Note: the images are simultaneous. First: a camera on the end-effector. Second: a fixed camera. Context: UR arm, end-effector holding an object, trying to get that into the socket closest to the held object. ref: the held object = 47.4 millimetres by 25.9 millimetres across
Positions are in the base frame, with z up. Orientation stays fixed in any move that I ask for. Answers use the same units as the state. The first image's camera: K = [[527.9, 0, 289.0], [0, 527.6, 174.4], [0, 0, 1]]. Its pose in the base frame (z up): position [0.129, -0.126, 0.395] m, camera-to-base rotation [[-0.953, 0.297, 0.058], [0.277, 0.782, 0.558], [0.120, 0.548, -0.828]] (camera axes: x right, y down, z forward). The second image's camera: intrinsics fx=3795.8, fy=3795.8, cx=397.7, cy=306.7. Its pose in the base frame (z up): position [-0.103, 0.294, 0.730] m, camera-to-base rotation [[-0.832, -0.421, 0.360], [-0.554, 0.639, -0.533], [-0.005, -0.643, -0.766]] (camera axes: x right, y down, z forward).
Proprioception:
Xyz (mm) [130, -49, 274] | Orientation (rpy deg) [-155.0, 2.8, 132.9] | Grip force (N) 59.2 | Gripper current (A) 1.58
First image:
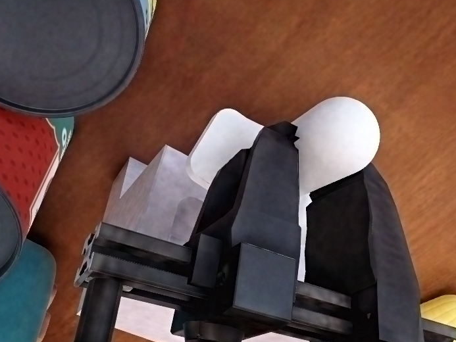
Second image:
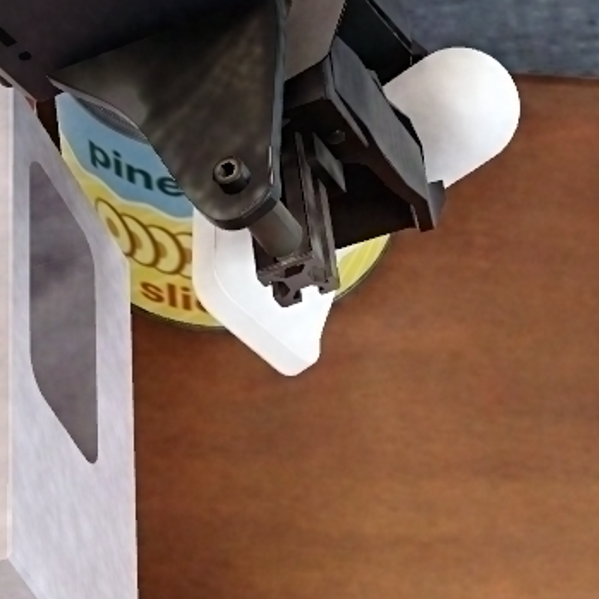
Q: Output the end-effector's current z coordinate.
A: 274

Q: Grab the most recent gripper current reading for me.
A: 1.58 A

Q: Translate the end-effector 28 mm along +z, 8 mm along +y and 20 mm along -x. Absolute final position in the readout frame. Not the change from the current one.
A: [110, -41, 302]

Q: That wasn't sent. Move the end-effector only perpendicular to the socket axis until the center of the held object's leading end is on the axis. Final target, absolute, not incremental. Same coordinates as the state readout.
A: [126, -39, 282]
